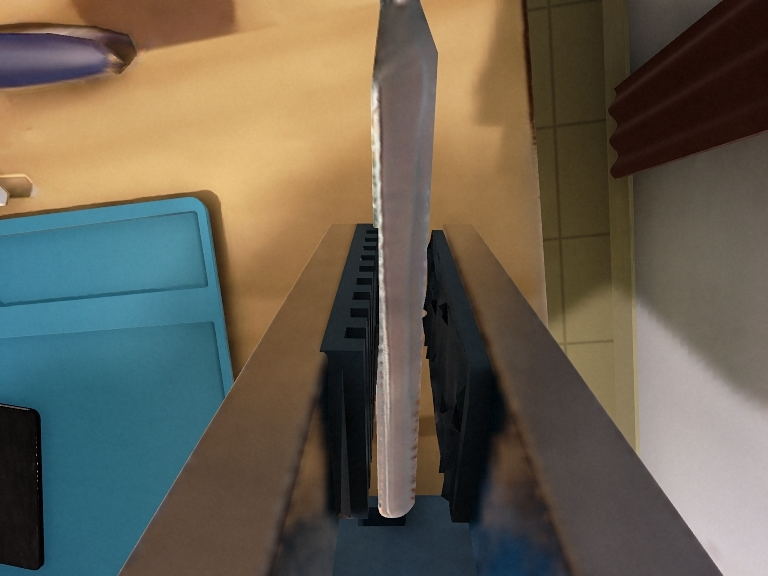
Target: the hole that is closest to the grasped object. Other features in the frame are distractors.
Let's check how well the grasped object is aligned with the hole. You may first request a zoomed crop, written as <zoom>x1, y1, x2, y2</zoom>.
<zoom>330, 400, 470, 540</zoom>
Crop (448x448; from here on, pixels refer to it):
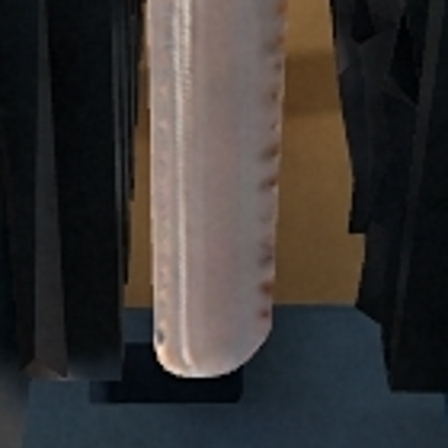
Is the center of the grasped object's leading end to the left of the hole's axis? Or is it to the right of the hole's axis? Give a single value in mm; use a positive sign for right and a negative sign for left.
4
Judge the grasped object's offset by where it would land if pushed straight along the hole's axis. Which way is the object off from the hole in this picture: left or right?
right
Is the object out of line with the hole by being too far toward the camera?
Yes
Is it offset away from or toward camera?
Toward
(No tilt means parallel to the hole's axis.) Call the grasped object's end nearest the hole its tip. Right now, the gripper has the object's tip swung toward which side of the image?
Left
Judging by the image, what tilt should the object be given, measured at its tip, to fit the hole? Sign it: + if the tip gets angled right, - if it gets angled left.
7°
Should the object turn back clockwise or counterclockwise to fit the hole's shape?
clockwise
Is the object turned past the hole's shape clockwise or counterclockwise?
counterclockwise
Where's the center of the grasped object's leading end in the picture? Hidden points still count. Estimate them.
(208, 368)
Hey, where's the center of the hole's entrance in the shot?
(165, 372)
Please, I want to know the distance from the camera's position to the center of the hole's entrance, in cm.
12.6 cm
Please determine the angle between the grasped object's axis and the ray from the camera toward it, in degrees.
33°
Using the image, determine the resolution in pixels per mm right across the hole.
11.7
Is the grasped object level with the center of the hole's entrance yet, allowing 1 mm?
Yes
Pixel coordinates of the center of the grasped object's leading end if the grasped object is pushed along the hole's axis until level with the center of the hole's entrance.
(208, 370)
